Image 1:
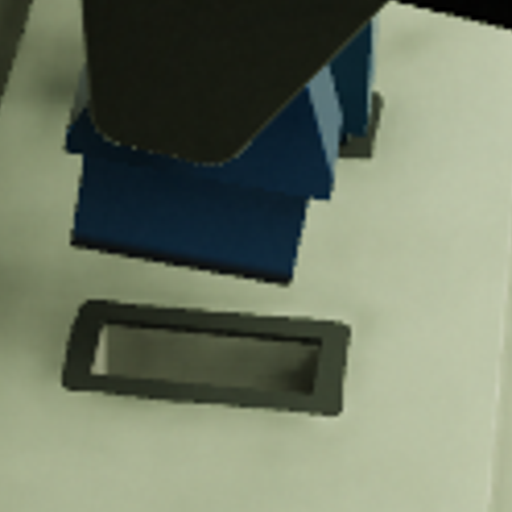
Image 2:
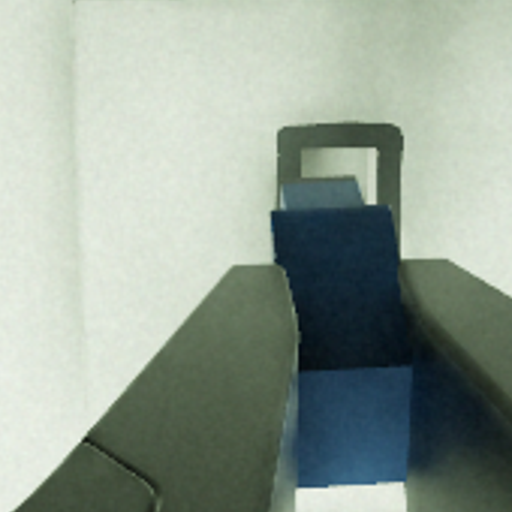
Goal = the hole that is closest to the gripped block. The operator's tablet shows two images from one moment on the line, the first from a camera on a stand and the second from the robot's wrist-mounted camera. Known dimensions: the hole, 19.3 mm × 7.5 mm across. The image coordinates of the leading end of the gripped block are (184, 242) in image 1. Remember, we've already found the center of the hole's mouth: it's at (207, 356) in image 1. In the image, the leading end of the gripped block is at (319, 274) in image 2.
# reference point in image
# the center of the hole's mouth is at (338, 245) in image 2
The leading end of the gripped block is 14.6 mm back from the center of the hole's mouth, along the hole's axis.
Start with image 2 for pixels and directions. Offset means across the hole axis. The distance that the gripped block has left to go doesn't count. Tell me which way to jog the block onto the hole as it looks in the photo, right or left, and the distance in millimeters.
Right, 2.4 millimeters
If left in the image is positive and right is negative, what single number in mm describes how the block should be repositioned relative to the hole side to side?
-2.4 mm
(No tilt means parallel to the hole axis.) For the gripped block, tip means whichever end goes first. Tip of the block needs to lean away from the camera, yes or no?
Yes
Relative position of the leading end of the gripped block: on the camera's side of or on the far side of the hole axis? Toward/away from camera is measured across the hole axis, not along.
Camera's side
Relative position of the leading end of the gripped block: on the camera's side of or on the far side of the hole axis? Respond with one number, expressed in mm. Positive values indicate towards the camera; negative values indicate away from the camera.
2.3
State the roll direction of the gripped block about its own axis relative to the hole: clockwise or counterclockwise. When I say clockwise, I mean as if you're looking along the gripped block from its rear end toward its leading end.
Counterclockwise
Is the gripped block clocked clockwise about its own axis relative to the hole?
No
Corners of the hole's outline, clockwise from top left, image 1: (102, 317), (323, 338), (314, 395), (88, 373)
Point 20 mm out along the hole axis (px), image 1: (209, 168)
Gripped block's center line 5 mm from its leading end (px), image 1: (193, 194)
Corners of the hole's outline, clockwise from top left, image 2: (300, 147), (378, 146), (375, 338), (299, 340)
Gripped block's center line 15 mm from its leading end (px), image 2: (336, 356)
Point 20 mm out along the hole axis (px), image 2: (359, 311)
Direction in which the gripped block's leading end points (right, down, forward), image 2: [0.00, -0.33, 0.95]
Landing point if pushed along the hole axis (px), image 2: (308, 229)
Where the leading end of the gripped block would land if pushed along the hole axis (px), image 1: (183, 376)
